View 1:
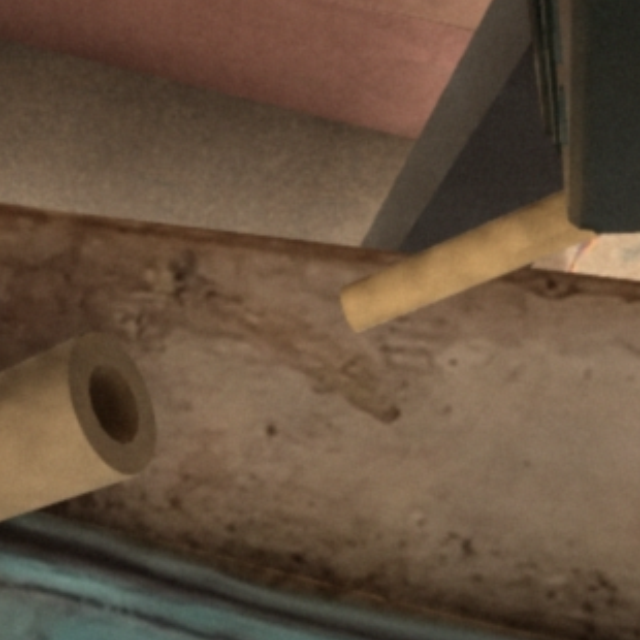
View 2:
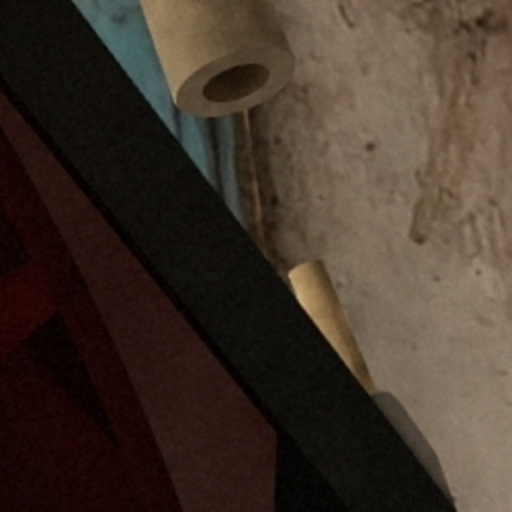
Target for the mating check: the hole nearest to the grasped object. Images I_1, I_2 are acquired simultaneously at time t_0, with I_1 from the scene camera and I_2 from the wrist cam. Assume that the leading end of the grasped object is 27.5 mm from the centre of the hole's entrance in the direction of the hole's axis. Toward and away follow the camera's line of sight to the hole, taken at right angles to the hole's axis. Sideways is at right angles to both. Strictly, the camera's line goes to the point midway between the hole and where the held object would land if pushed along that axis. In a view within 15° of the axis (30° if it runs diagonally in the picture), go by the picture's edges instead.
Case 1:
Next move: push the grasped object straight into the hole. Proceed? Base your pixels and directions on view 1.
Yes. It's lined up and straight, so push it straight in.
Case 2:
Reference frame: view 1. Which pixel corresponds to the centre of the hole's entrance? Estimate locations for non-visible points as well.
[114, 403]
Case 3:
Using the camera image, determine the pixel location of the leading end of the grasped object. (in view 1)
[350, 309]
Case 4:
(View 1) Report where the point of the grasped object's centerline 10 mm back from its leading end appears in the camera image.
[462, 262]
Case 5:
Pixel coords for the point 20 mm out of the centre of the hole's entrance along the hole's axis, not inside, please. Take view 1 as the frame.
[277, 339]
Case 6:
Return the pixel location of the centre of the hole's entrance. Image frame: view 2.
[236, 83]
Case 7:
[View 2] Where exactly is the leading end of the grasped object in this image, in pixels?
[306, 268]
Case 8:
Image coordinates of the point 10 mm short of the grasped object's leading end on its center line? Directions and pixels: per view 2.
[336, 342]
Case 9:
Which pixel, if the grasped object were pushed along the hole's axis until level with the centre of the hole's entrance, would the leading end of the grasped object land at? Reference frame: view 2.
[236, 83]
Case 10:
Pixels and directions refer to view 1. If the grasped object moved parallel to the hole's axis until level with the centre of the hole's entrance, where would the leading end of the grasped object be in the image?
[114, 403]
